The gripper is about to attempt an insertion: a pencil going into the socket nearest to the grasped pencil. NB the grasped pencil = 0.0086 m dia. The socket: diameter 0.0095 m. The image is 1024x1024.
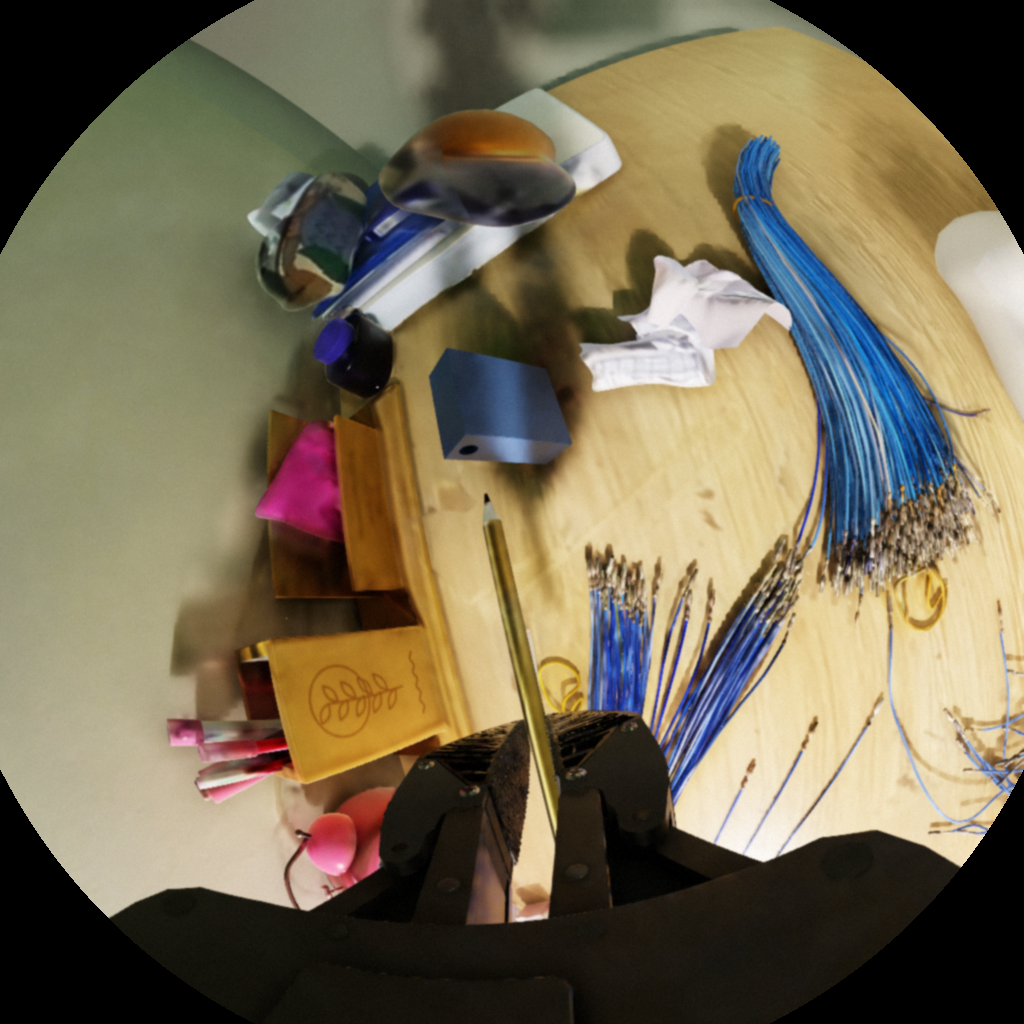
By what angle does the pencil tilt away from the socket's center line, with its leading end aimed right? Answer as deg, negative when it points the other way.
1
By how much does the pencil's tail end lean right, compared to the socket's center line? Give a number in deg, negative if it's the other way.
-1
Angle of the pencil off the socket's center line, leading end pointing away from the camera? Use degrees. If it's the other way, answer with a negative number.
4
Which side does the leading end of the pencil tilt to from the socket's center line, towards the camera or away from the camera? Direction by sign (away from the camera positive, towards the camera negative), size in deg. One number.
4
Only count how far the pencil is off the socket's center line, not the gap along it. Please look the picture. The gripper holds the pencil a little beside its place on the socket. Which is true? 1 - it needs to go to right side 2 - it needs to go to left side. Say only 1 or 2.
2
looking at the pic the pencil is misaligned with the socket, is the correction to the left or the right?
to the left
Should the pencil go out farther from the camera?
Yes
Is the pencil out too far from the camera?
No
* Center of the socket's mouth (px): [468, 450]
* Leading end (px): [485, 493]
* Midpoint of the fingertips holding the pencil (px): [538, 728]
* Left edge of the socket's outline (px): [458, 452]
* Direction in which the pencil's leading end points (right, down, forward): [-0.21, -0.91, 0.36]
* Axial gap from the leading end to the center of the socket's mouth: 25.7 mm
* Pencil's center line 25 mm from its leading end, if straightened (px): [498, 547]
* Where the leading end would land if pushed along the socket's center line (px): [473, 442]
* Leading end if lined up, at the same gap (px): [479, 499]
